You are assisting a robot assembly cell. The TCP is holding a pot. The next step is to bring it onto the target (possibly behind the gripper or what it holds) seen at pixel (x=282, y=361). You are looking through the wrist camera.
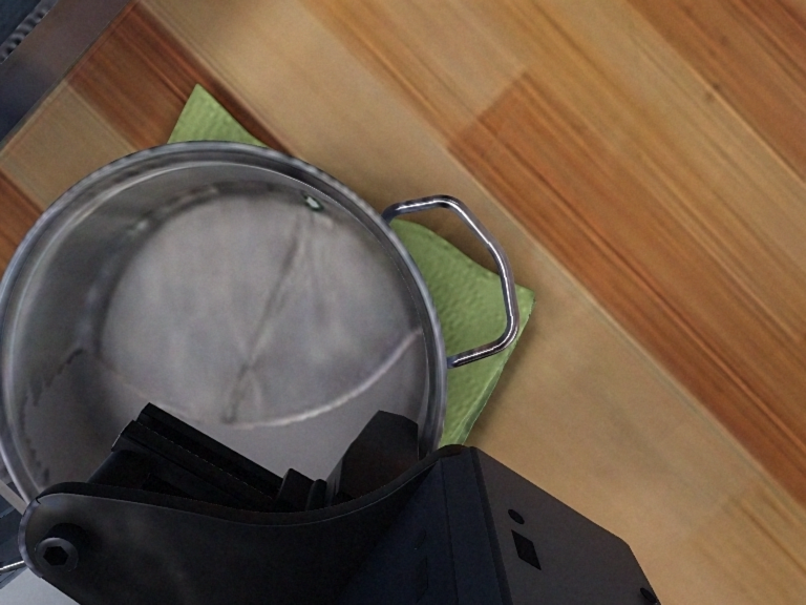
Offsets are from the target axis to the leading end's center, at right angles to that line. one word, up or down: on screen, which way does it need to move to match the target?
down
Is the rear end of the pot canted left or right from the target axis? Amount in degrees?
left, 2 degrees
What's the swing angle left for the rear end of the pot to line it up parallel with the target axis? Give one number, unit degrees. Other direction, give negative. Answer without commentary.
-2
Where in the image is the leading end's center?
(253, 358)
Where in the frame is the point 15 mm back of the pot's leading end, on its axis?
(233, 369)
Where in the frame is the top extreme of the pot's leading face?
(250, 187)
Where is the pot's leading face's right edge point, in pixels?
(422, 361)
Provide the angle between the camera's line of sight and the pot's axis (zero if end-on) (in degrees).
19 degrees
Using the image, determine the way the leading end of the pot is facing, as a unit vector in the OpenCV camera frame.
[0.08, -0.07, 0.99]
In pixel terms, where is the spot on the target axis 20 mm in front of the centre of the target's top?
(263, 376)
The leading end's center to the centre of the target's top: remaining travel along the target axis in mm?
13 mm
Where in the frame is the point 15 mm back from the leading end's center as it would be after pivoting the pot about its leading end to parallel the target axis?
(235, 370)
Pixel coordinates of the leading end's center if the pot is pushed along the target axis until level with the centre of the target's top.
(266, 350)
